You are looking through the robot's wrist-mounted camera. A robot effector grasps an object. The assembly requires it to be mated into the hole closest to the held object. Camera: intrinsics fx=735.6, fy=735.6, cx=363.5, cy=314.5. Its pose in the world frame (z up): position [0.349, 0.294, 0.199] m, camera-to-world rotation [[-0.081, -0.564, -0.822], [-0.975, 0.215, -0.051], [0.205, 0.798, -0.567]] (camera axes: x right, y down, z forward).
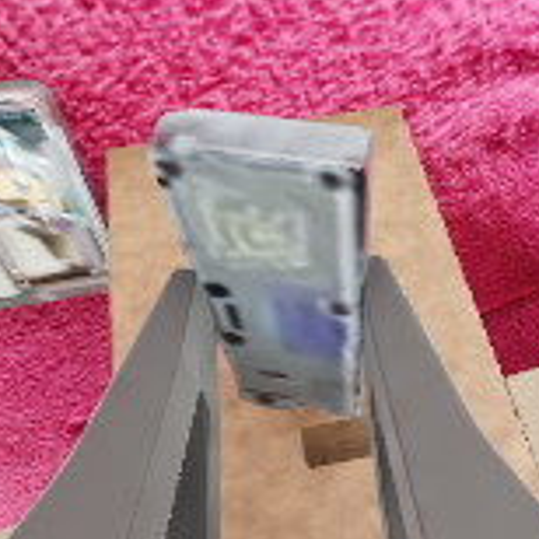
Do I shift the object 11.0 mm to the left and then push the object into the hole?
No. That move goes the wrong way. Tilt the object's back end 6.0 deg further from the camera, pivoting on its leading end. Roll it 21.9 deg anticlockwise, as seen from its back end. Move the object 11.0 mm to the right. Then slide it straight in.
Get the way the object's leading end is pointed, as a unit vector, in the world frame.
[-0.99, 0.06, -0.10]
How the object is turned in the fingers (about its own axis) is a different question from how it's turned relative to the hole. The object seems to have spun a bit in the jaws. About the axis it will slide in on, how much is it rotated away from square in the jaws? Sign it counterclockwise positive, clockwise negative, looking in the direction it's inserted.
-14.4°
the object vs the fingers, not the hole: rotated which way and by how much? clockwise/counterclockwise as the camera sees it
clockwise, 14.4°
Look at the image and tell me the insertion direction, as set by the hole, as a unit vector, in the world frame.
[-1.00, 0.07, 0.00]
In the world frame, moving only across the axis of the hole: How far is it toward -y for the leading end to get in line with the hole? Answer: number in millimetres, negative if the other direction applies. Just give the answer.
11.0
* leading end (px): [302, 401]
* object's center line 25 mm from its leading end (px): [289, 334]
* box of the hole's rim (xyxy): [293, 402, 438, 471]
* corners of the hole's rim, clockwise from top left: [293, 429], [426, 402], [438, 442], [301, 471]
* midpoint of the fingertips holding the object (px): [283, 289]
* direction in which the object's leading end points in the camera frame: [0.00, 0.49, 0.87]
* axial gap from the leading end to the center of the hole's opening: 17.2 mm
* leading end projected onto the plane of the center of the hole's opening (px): [309, 445]
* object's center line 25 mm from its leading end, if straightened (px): [289, 319]
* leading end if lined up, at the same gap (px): [365, 391]
